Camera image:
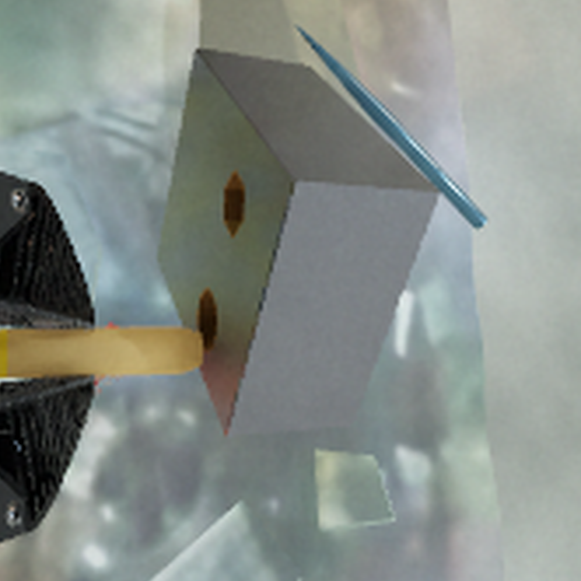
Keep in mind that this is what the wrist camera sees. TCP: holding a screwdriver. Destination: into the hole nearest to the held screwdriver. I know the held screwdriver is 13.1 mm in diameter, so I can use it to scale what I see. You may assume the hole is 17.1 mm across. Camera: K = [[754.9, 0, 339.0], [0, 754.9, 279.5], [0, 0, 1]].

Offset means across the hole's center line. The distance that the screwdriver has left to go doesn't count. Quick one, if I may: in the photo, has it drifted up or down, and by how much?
Down, 8.4 mm
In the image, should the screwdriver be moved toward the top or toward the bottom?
Top
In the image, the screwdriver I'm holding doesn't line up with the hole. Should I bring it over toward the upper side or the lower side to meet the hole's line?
upper
